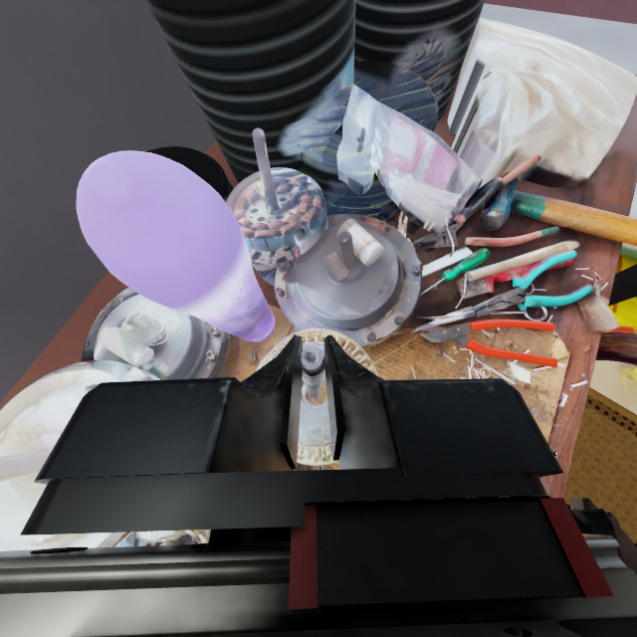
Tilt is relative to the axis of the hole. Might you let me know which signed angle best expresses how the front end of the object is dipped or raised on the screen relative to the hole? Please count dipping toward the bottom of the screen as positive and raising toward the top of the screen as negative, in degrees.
+7.3°

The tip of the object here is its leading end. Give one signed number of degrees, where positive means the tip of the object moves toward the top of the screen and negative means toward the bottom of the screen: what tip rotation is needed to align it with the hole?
7.3

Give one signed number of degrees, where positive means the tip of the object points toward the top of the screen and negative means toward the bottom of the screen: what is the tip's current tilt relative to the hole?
-7.3

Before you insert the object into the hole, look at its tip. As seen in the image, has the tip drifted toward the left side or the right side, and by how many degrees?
The left side, 6.1 degrees
